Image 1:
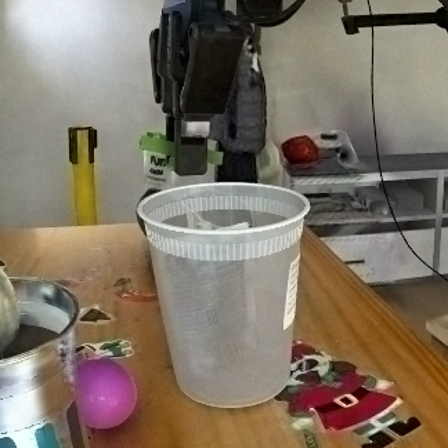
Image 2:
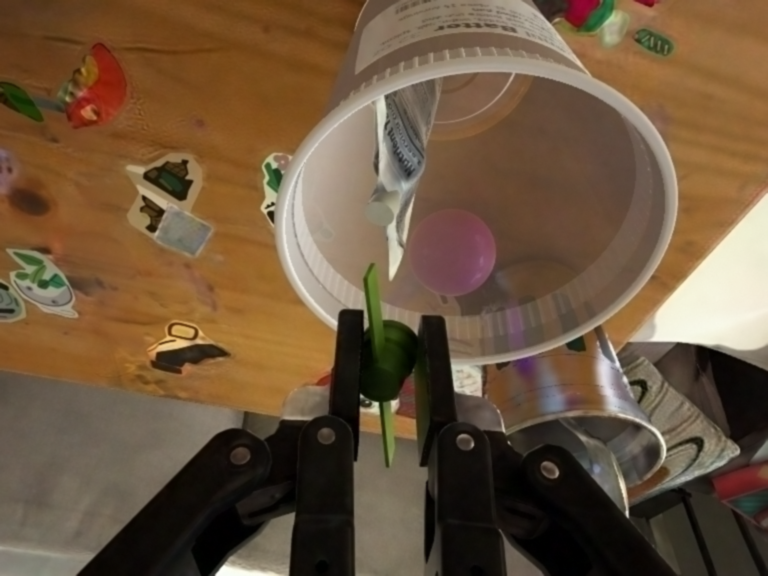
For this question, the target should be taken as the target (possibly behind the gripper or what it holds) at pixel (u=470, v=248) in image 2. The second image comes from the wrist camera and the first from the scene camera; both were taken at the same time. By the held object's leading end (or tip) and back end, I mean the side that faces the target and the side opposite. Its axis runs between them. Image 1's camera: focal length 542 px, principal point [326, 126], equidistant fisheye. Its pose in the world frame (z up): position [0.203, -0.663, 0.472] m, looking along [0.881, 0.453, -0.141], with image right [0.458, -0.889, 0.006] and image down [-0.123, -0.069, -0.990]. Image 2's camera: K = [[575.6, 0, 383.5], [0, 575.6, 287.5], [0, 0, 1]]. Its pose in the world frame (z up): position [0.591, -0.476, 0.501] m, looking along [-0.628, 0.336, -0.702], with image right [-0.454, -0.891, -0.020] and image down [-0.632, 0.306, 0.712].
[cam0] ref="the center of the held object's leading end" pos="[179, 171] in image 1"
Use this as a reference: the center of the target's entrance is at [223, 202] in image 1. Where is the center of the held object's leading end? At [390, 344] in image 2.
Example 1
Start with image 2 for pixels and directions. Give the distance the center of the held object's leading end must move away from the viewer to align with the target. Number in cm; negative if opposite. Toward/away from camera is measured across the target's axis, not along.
-1.93
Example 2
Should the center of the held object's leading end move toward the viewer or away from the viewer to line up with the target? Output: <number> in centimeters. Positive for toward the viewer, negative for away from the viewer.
1.93
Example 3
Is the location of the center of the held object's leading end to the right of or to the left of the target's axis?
left
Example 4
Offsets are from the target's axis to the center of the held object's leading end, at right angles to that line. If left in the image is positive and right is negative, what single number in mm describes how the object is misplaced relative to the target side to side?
+25.3 mm
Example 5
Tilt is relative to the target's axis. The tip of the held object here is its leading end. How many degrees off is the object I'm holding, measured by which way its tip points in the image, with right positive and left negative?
9°
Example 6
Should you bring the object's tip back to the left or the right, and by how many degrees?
The left, 9°
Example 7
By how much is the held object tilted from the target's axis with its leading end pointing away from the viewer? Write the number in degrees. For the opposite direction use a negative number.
17
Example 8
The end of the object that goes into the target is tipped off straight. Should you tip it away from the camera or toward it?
toward
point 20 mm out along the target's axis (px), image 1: [222, 174]
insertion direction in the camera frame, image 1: [-0.01, 0.99, 0.14]
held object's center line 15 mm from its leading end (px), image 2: [381, 374]
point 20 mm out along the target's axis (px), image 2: [476, 296]
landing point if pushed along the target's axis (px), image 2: [391, 297]
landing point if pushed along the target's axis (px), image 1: [181, 199]
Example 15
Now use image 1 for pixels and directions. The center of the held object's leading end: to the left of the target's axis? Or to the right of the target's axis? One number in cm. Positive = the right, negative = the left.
-2.88
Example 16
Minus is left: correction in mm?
28.8 mm
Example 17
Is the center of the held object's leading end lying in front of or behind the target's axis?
behind
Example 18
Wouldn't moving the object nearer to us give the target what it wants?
Yes
